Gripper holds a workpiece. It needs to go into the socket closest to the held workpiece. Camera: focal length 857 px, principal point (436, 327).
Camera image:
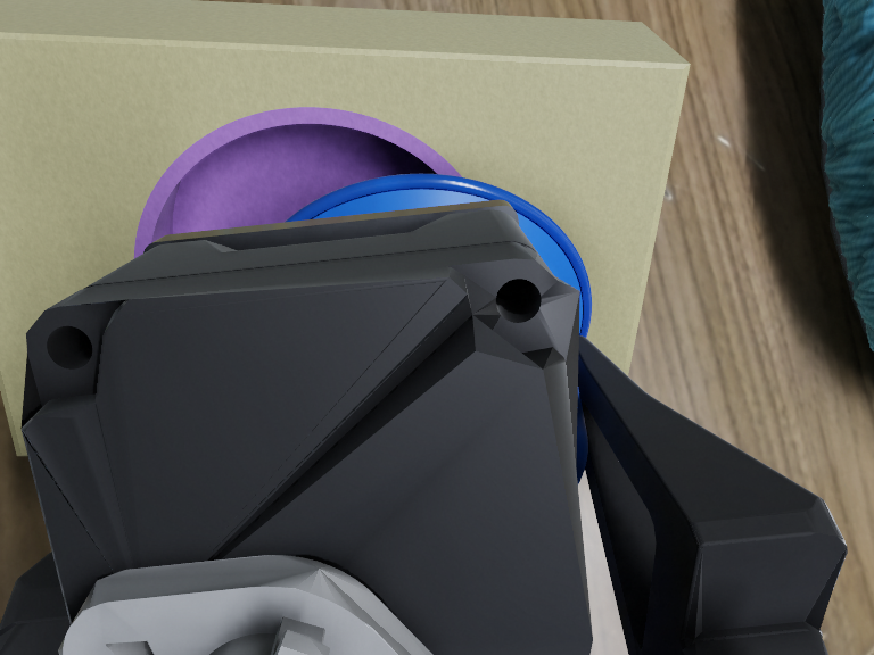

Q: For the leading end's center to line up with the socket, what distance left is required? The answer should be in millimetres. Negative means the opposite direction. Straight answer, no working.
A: +24.3
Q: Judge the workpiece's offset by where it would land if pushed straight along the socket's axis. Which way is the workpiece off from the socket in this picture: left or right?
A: right
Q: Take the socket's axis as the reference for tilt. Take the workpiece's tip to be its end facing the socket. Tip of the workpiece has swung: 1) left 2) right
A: 1
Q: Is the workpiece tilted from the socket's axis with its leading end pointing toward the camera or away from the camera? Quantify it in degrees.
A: Toward, 11°
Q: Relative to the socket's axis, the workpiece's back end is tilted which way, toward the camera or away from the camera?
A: Away
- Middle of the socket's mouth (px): (319, 286)
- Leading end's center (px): (417, 321)
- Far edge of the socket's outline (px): (313, 419)
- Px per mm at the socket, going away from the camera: 3.5
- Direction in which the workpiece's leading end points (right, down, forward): [-0.05, -0.66, 0.75]
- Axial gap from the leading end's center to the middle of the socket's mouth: 15.1 mm
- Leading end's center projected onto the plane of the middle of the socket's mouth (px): (416, 290)
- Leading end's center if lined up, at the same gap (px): (314, 316)
